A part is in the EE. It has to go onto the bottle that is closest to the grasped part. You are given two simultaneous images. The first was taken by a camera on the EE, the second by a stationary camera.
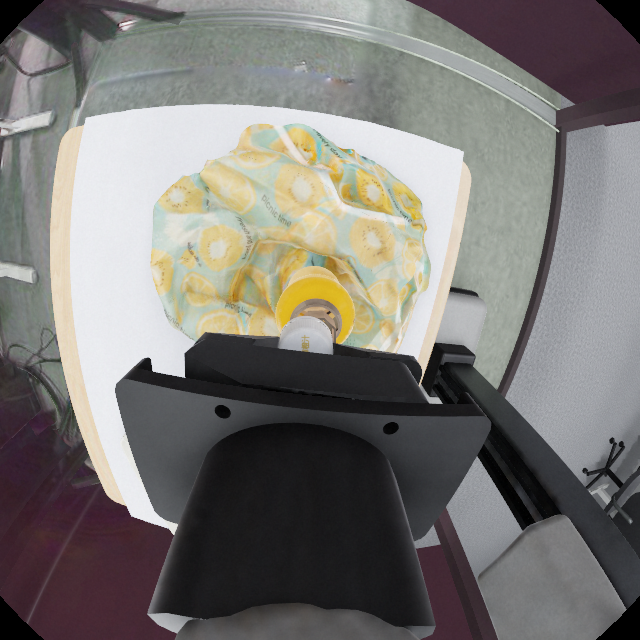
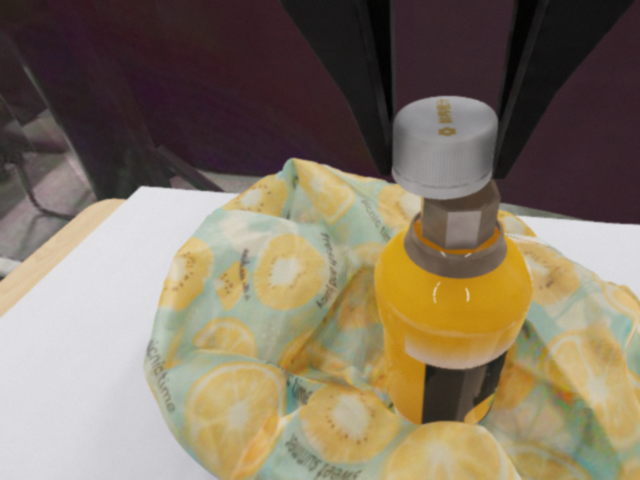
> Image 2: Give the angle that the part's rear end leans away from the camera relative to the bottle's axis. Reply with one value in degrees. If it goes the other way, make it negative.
-1
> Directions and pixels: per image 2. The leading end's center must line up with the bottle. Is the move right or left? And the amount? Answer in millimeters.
6.6 mm right
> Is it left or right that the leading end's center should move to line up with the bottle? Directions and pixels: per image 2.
Right
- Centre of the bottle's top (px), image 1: [316, 336]
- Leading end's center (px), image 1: [305, 340]
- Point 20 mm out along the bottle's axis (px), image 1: [317, 350]
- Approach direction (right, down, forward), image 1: [-0.03, -0.32, 0.95]
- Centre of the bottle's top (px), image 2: [459, 189]
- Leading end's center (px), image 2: [440, 171]
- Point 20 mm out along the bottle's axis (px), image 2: [465, 135]
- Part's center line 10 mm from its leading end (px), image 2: [442, 143]
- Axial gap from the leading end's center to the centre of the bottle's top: 7.3 mm
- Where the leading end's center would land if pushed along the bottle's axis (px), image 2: [439, 189]
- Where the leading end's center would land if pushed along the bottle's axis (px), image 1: [305, 336]
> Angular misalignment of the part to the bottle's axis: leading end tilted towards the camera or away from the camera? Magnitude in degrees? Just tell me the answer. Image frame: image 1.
1 deg towards
